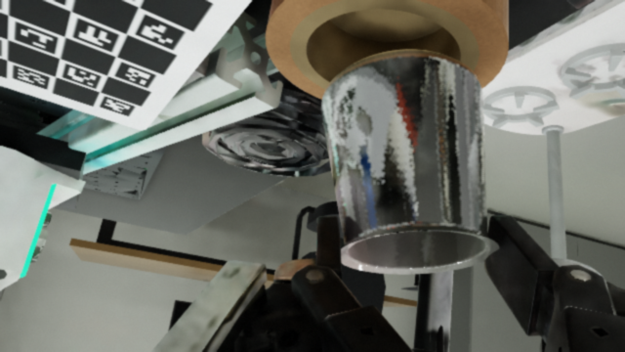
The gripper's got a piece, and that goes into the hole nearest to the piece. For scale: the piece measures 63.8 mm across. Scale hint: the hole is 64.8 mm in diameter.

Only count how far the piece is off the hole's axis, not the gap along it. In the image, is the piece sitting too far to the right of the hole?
Yes

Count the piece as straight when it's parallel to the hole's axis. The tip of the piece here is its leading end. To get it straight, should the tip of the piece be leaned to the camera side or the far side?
Lean it 6° to the camera side.

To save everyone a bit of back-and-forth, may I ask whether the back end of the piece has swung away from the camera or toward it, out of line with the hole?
Toward

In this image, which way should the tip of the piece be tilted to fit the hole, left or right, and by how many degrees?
Right, 8 degrees

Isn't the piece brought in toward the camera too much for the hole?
Yes

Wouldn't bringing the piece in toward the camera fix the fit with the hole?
No
